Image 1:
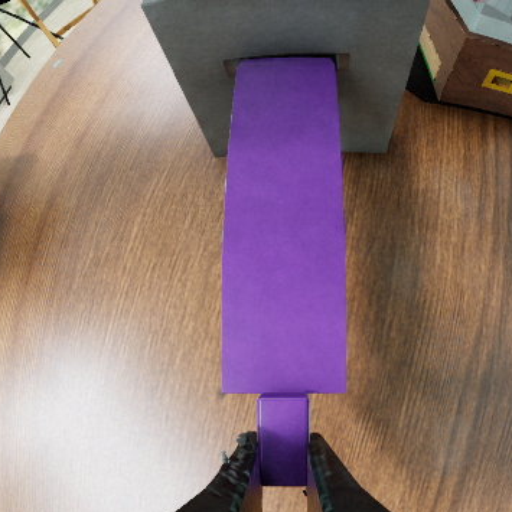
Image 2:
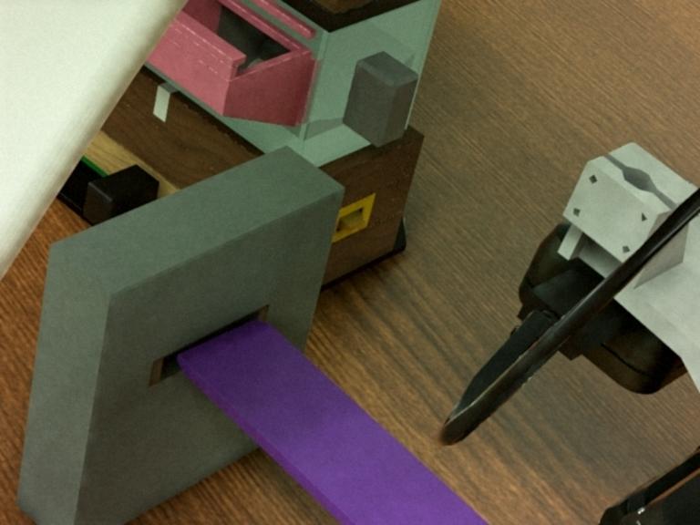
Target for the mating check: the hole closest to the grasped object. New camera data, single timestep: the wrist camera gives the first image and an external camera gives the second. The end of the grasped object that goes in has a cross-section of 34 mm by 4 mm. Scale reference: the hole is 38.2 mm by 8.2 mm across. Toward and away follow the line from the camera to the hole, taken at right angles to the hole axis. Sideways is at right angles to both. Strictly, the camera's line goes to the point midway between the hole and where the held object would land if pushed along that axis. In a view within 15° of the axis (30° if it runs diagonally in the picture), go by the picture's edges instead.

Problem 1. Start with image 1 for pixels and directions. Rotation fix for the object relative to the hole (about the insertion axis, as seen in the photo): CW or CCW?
CCW
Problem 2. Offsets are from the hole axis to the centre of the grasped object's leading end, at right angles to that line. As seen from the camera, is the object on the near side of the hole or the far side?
near
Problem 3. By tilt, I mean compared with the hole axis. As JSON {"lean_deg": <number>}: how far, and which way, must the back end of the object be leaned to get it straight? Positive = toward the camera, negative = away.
{"lean_deg": 5}
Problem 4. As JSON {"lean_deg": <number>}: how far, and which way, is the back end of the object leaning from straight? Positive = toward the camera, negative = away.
{"lean_deg": -5}
